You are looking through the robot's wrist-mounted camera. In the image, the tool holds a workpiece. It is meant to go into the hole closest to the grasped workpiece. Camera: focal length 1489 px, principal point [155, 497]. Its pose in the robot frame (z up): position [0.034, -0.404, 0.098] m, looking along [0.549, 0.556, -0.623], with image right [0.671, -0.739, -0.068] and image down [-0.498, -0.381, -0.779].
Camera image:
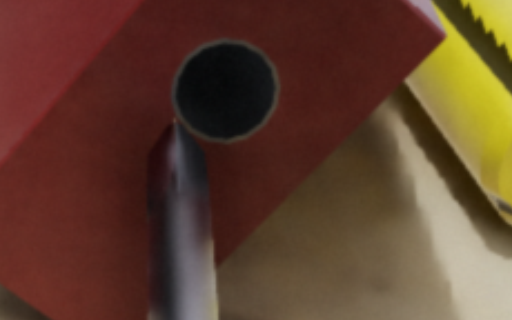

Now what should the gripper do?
Swing the workpiece's tail end 3.8° closer to the camera, pivoting on its leading end. Move the workpiece 4.3 mm right and 1.7 mm closer to the camera. Then push it straight in.

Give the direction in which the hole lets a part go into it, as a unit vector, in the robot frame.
[0.72, 0.69, 0.00]

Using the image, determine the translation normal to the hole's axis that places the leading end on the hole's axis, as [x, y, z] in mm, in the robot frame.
[2.9, -3.0, 2.0]

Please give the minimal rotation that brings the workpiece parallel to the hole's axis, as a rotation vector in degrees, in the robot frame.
[-3, 3, 1]

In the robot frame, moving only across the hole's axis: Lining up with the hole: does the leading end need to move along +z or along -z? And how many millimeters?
+z, 2.0 mm

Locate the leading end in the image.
[175, 124]

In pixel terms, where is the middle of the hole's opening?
[225, 92]

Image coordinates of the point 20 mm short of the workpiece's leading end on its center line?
[180, 266]

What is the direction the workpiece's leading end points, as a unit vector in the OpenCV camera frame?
[-0.01, -0.68, 0.74]

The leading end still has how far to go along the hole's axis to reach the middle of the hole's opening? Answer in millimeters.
0.9 mm

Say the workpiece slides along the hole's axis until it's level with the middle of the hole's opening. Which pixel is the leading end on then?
[174, 119]
